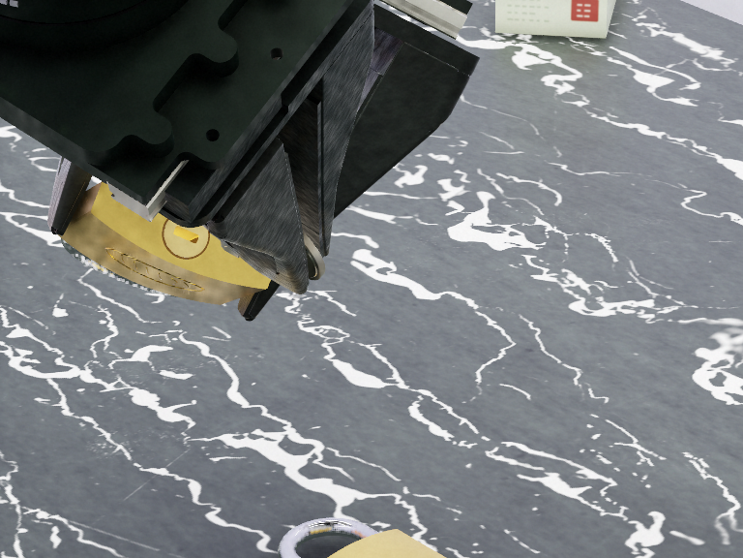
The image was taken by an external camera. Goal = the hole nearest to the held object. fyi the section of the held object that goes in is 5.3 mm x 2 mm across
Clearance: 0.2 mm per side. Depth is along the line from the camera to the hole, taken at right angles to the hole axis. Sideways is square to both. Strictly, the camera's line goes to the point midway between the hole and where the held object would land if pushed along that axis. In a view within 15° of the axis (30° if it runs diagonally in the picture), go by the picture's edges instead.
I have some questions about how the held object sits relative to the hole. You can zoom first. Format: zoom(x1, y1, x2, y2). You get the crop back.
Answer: zoom(140, 200, 250, 310)
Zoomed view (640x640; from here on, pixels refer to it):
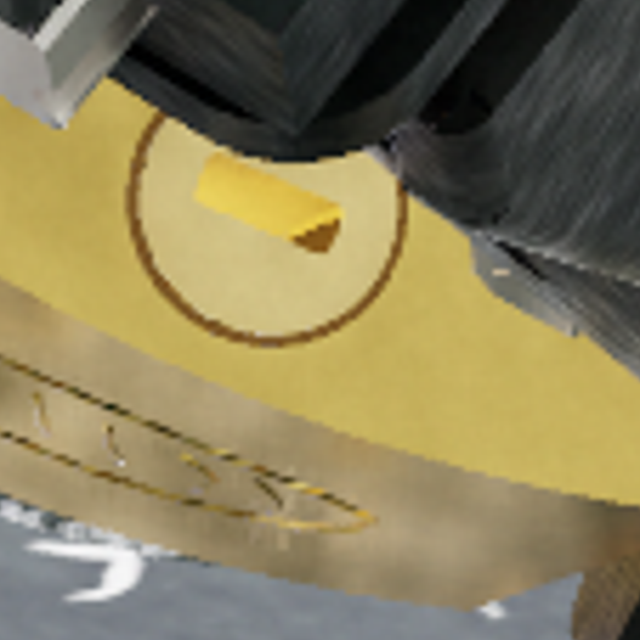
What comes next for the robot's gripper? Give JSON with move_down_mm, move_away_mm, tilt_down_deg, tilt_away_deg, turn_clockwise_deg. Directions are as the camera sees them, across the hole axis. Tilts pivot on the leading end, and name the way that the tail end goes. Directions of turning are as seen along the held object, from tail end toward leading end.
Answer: {"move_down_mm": -5.8, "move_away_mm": 2.6, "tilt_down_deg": -8, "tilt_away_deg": -5, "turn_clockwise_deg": -23}
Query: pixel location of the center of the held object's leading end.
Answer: (494, 265)
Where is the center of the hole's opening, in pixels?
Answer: (269, 203)
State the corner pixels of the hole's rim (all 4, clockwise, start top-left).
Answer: (210, 148), (347, 206), (328, 259), (190, 200)
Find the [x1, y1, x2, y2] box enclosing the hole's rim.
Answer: [190, 148, 347, 259]
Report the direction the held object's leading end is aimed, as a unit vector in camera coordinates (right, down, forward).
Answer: [-0.48, 0.00, 0.88]
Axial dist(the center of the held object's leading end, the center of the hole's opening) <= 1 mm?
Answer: No
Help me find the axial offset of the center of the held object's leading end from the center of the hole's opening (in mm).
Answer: 31.6
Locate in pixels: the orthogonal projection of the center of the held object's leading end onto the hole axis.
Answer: (494, 105)
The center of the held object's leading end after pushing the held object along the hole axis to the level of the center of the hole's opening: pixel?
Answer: (268, 355)
